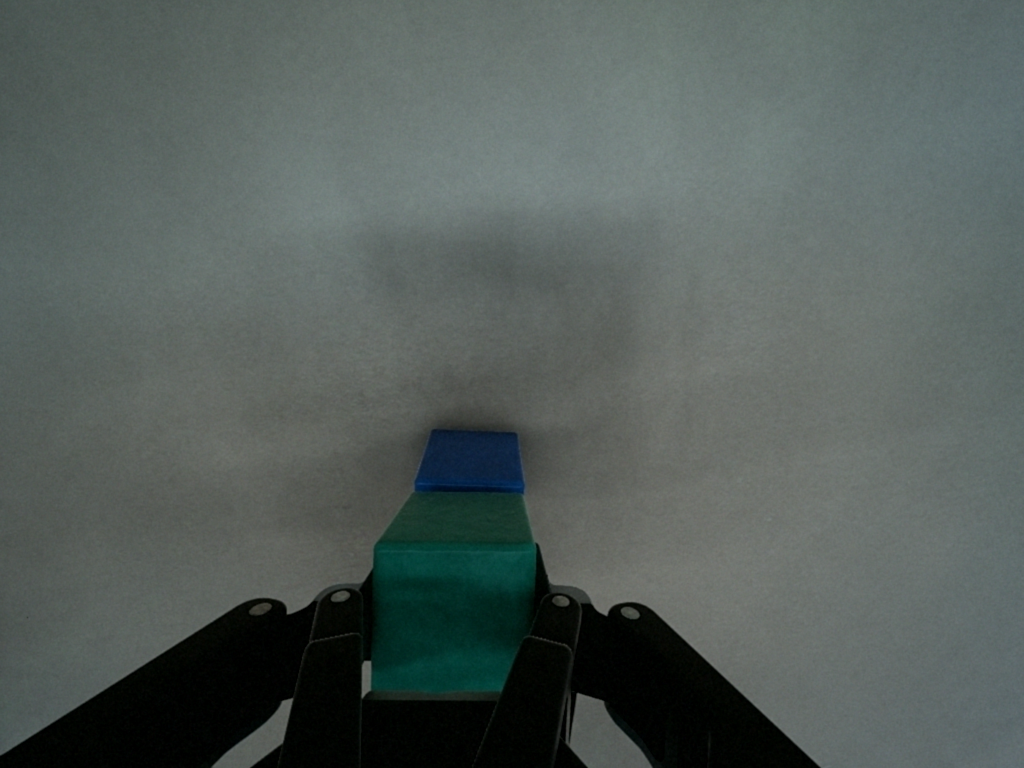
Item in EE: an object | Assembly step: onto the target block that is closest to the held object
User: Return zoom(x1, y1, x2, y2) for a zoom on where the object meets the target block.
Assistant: zoom(300, 330, 680, 710)
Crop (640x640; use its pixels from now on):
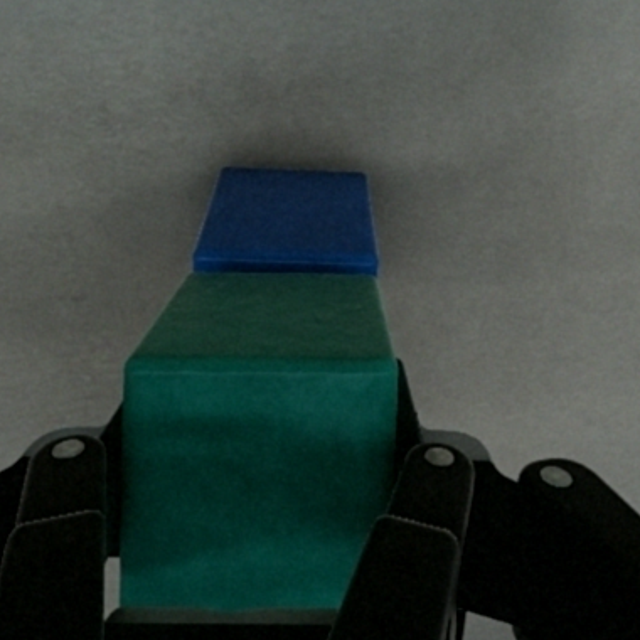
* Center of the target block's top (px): (283, 330)
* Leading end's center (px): (280, 365)
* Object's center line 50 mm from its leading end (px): (258, 496)
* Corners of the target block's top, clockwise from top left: (191, 255), (379, 261), (365, 396), (194, 394)
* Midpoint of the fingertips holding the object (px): (277, 391)
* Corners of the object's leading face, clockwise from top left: (187, 270), (376, 272), (370, 457), (183, 458)
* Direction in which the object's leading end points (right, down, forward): [-0.05, -0.03, 1.00]
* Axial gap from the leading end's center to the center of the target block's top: 12.4 mm
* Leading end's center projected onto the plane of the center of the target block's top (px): (282, 330)
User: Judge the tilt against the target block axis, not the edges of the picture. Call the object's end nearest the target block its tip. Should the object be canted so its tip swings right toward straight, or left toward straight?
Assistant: Left
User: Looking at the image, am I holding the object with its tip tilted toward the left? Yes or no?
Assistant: No
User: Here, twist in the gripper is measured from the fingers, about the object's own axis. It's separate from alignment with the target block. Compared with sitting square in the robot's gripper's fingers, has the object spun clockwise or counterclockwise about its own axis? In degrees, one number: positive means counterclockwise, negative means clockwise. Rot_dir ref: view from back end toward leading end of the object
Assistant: 1
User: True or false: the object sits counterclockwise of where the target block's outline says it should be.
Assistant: True.
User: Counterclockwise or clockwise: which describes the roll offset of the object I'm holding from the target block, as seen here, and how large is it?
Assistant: Counterclockwise, 2°.
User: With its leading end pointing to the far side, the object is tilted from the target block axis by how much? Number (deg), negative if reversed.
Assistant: 20
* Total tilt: 20 degrees
